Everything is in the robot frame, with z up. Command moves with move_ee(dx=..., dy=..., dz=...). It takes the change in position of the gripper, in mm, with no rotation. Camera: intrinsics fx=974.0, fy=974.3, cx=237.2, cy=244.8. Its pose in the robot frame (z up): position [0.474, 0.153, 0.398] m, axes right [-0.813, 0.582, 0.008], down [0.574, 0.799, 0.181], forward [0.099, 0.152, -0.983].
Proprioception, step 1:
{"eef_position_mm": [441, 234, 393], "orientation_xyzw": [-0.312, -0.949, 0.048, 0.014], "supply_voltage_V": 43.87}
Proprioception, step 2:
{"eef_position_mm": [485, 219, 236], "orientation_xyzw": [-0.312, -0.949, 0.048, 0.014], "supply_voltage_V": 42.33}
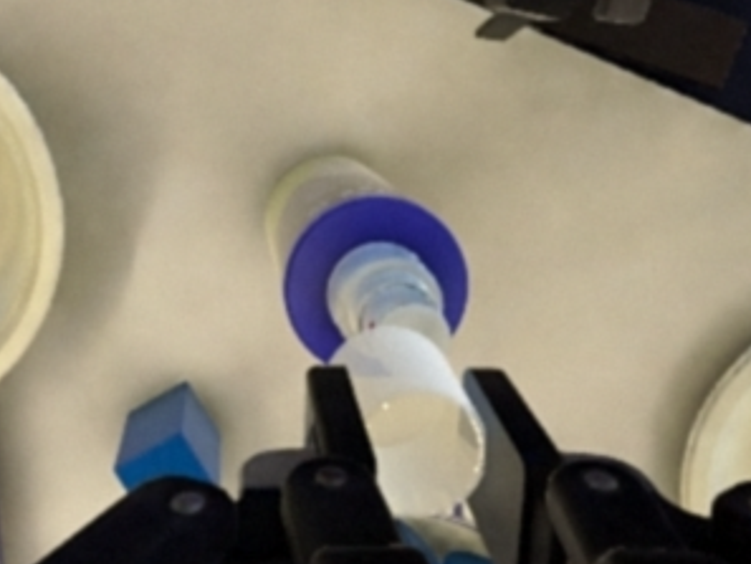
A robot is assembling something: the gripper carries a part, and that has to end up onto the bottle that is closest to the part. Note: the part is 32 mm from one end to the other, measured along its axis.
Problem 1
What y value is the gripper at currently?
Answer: 219 mm
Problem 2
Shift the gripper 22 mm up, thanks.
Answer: move_ee(dx=0, dy=0, dz=22)
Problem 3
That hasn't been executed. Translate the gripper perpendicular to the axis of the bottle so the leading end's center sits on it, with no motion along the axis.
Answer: move_ee(dx=-9, dy=7, dz=0)
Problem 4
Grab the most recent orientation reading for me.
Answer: [-0.312, -0.949, 0.048, 0.014]
